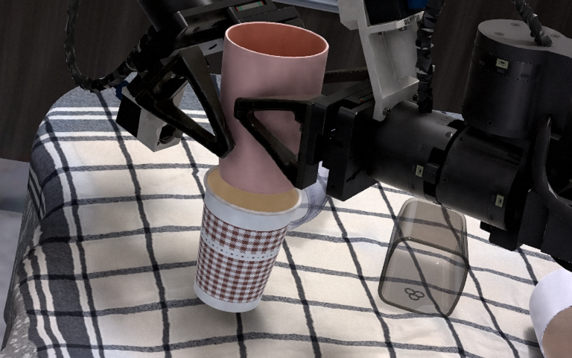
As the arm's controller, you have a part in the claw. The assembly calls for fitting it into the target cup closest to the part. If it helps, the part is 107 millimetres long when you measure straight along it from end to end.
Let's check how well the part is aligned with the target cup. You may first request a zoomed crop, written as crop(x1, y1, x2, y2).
crop(110, 20, 400, 310)
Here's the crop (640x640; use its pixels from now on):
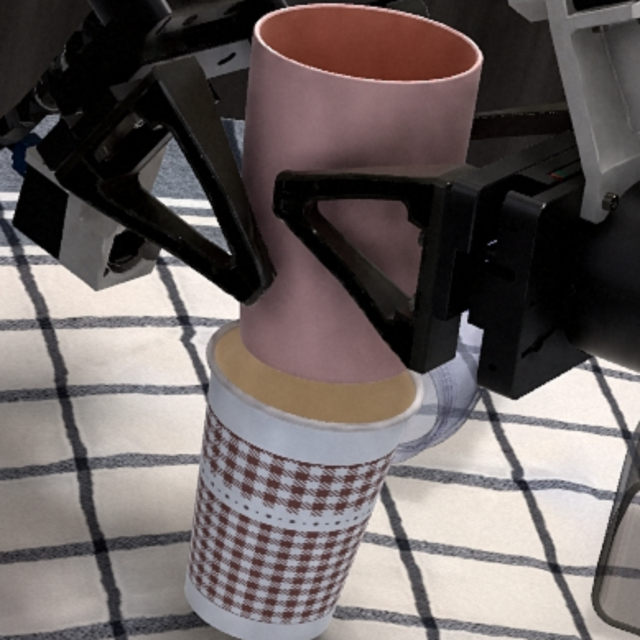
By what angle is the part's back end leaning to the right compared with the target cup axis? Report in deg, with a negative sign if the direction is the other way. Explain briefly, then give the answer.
Leading end at (328, 347)
50 mm back along its center line: (346, 207)
If it were straight, that would be at (361, 213)
The difference has a component of 16.1 px to the left
At about 3.11 px/mm, that's 16.1 / 3.11 = 5.2 mm
Its back end leans asin(5.2 / 50) = 6° that way, so its leading end points to the right
So: -6
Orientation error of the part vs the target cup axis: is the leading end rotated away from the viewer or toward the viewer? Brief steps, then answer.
Leading end at (328, 347)
50 mm back along its center line: (346, 207)
If it were straight, that would be at (361, 213)
The difference has a component of 3.2 px away from the viewer
At about 1.31 px/mm, that's 3.2 / 1.31 = 2.4 mm
Its back end leans asin(2.4 / 50) = 3° that way, so its leading end points toward the viewer
So: Toward
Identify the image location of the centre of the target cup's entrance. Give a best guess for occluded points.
(316, 368)
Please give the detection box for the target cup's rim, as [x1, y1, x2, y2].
[214, 316, 415, 422]
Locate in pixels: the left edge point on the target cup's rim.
(215, 342)
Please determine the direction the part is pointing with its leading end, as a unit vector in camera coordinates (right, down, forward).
[-0.13, 0.90, 0.41]
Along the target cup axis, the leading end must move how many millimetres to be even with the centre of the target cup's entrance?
7.5 mm
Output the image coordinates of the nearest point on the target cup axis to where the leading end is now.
(321, 348)
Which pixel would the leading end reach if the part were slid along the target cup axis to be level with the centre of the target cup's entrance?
(323, 367)
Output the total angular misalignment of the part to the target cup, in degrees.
7 degrees
